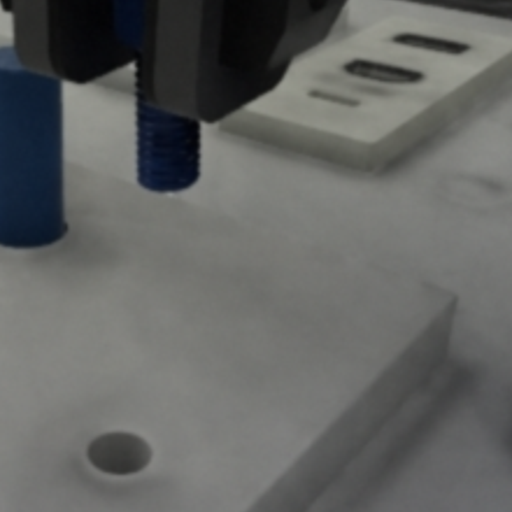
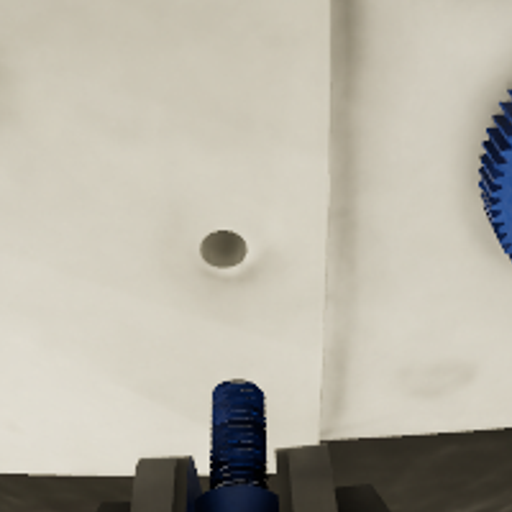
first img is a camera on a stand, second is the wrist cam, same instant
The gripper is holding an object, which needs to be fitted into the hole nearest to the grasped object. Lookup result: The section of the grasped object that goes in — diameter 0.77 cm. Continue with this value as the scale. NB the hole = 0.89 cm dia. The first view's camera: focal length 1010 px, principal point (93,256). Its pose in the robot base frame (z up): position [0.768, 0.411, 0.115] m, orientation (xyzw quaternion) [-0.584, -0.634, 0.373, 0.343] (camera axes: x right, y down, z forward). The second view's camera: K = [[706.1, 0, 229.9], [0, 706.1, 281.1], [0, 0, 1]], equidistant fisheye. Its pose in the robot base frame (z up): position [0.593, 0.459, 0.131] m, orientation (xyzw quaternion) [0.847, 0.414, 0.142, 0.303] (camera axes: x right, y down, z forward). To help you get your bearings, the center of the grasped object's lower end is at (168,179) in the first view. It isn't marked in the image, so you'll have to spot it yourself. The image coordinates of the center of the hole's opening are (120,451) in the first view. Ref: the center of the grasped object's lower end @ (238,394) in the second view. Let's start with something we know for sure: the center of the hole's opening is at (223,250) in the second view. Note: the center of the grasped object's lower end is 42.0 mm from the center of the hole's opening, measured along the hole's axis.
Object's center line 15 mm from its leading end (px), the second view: (238,482)
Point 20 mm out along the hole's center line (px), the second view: (221,318)
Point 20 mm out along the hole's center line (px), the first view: (122,334)
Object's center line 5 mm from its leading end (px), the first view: (168,142)
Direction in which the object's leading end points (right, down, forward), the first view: [0.04, 0.85, 0.53]
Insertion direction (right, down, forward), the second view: [0.01, -0.63, 0.78]
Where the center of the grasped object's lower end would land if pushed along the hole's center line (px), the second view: (238,229)
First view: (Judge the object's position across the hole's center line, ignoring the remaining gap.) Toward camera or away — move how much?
1.9 mm toward the camera.
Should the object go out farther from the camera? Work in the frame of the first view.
No
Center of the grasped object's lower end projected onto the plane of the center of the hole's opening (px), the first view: (157,444)
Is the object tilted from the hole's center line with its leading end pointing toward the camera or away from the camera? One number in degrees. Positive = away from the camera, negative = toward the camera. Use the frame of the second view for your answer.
-4
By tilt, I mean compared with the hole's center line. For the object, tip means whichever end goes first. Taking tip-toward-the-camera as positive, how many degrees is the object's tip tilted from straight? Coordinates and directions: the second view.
4 degrees
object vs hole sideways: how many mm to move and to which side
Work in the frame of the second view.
2.9 mm, left
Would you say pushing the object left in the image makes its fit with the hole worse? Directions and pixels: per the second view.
No
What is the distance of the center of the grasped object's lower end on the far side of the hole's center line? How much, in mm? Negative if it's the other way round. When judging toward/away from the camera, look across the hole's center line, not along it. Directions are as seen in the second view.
-4.9
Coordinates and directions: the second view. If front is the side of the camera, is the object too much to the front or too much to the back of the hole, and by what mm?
Too much to the front, 4.9 mm.
